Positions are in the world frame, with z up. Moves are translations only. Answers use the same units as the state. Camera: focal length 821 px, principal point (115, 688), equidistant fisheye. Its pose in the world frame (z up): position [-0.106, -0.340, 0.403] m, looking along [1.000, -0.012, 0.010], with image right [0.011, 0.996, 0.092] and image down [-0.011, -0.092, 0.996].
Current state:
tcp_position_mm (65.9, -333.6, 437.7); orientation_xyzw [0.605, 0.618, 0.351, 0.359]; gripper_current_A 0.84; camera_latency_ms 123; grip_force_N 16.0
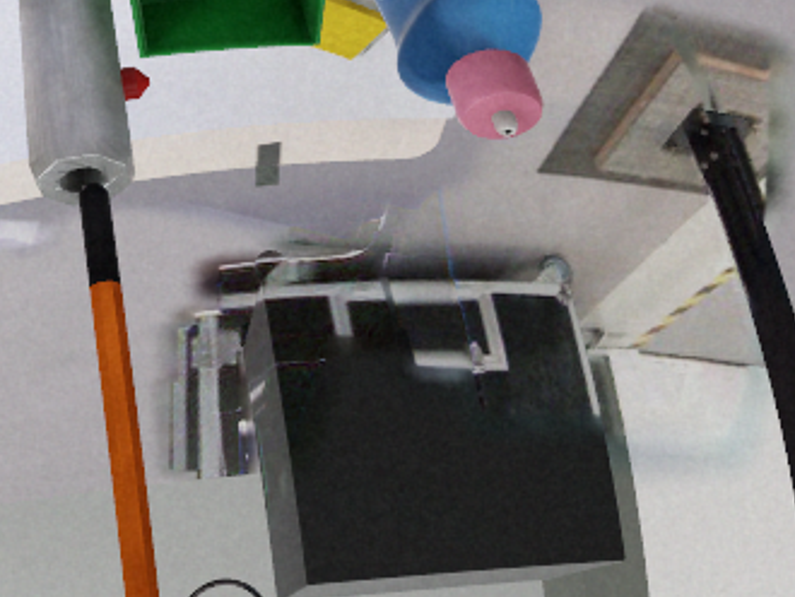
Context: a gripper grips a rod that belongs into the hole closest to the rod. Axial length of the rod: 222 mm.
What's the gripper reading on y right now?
-333.6

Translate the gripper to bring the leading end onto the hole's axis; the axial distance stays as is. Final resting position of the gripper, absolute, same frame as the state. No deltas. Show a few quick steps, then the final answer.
Now at (65.9, -333.6, 437.7)
Move by (1.9, -1.8, 0.0)
x: 65.9 + 1.9 = 67.8
y: -333.6 - 1.8 = -335.4
z: 437.7 + 0.0 = 437.7
Answer: (67.8, -335.4, 437.7)
